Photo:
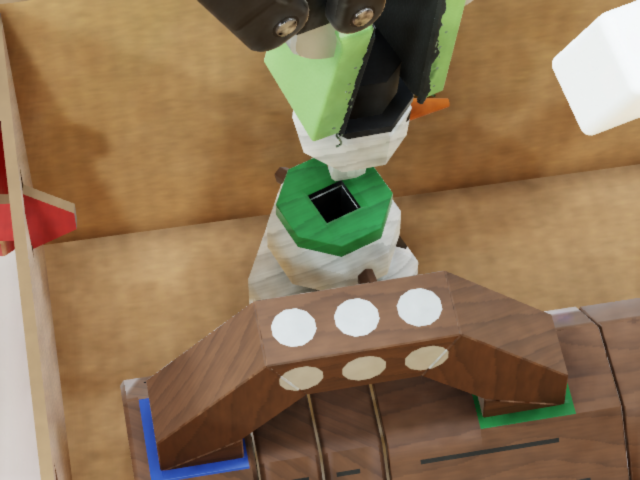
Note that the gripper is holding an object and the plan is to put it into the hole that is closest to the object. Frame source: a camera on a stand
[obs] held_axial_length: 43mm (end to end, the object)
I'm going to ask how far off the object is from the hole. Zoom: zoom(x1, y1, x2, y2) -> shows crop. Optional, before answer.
zoom(220, 100, 400, 280)
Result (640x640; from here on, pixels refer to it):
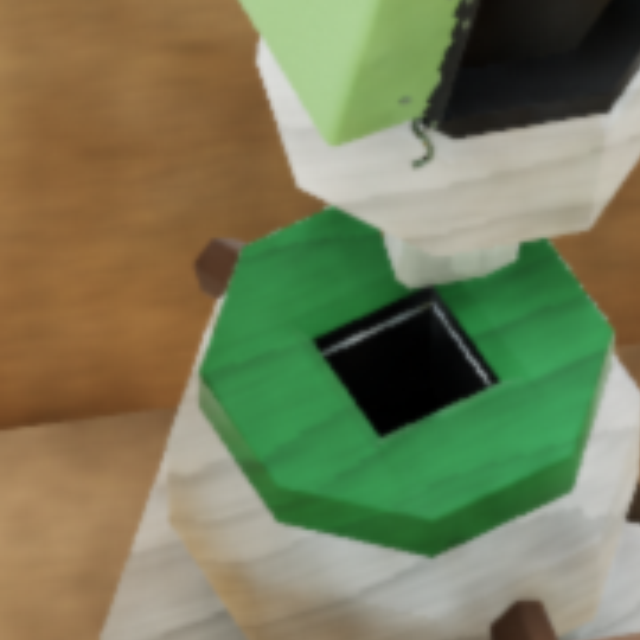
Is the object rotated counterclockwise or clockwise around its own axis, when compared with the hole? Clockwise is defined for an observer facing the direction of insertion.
clockwise
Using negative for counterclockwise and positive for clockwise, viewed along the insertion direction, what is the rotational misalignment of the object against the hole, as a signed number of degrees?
+14.2°
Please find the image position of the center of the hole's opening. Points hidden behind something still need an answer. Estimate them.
(406, 349)
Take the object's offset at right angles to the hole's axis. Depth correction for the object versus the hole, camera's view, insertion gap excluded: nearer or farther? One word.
nearer
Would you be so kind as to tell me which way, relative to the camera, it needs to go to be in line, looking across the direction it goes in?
Toward the camera
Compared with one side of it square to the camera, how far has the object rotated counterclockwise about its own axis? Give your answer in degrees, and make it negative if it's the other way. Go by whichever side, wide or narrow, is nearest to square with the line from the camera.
22.6
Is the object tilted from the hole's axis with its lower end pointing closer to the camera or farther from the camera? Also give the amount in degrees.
0.0 degrees
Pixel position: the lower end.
(436, 250)
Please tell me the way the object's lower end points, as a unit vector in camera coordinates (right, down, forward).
[-0.08, 0.56, 0.83]
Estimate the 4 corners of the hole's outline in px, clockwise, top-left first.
(297, 324), (435, 260), (515, 373), (376, 438)
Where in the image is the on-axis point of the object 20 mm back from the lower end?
(464, 64)
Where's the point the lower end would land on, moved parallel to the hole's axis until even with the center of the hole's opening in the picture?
(436, 256)
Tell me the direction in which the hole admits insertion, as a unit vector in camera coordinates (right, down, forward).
[0.00, 0.56, 0.83]
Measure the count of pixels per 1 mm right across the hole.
15.5
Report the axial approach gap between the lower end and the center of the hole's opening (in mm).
1 mm
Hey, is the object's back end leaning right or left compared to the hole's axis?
right
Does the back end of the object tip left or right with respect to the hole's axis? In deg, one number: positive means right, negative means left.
4.5
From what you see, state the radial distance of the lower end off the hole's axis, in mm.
8 mm
